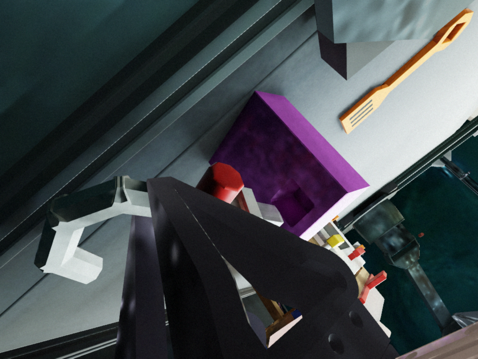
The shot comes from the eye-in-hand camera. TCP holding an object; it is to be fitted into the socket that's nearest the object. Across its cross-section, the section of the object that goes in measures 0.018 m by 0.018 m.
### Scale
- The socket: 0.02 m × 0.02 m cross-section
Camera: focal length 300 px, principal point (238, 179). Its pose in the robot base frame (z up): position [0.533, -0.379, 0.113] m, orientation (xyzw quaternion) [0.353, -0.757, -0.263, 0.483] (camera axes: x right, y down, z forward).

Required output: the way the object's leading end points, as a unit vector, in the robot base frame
[-0.78, -0.50, 0.38]
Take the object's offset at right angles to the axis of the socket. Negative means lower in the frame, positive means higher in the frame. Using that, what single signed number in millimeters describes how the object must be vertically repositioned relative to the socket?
+7 mm
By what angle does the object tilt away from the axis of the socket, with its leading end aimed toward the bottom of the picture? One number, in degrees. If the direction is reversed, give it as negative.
20.7
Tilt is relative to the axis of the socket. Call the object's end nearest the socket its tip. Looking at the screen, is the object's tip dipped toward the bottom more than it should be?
Yes
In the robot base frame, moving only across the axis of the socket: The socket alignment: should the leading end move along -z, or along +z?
-z
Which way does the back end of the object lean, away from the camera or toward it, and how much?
Away from the camera, 9.1 degrees.
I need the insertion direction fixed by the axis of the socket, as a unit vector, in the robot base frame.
[-0.84, -0.54, 0.00]
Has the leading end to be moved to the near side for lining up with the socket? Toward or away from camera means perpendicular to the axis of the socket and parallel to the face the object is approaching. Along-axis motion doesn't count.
no
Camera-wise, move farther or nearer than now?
Farther
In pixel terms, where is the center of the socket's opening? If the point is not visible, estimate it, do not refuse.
(291, 202)
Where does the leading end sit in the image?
(278, 221)
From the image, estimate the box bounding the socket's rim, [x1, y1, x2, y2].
[269, 176, 315, 228]
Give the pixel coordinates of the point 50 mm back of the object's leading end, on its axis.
(180, 204)
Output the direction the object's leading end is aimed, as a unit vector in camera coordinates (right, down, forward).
[0.82, 0.20, 0.53]
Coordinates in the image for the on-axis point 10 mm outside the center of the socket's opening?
(280, 205)
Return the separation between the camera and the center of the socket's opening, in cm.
16.3 cm
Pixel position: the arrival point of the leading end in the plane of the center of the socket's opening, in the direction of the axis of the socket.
(300, 213)
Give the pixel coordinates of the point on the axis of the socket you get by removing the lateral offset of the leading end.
(268, 209)
